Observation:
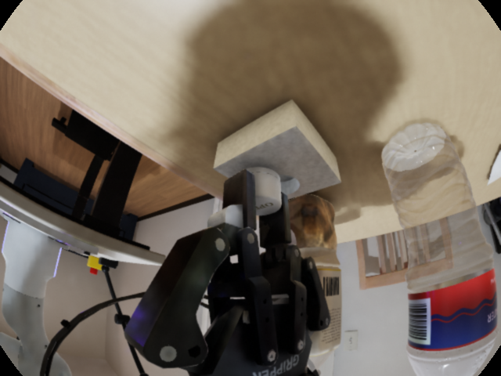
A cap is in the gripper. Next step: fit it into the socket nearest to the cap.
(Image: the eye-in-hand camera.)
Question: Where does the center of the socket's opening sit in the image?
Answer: (278,186)
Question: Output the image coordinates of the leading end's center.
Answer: (257,180)
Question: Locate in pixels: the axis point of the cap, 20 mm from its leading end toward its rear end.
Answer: (258,205)
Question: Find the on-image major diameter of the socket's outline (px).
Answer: 42 px
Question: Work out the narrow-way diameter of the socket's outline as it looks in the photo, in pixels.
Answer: 21 px
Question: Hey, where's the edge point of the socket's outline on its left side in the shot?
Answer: (257,185)
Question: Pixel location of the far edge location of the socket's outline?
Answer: (277,195)
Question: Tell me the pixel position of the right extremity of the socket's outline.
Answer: (299,186)
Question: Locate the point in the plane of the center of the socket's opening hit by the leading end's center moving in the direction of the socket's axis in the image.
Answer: (257,176)
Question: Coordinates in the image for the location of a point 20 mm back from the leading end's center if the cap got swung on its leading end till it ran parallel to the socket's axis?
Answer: (256,206)
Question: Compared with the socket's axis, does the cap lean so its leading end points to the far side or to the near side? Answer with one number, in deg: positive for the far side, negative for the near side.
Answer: 2
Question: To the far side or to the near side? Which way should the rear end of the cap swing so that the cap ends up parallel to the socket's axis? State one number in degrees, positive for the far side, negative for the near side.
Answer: 2
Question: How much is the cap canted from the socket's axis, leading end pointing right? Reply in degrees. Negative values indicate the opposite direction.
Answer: -3
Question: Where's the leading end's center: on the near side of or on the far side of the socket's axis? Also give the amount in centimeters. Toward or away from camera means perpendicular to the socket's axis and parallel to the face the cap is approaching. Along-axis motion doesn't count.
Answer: near side, 1.31 cm
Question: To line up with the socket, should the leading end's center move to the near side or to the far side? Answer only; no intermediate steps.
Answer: far side
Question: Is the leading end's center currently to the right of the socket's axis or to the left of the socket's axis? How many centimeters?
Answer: left, 1.54 cm
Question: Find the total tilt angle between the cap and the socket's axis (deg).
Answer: 4 degrees
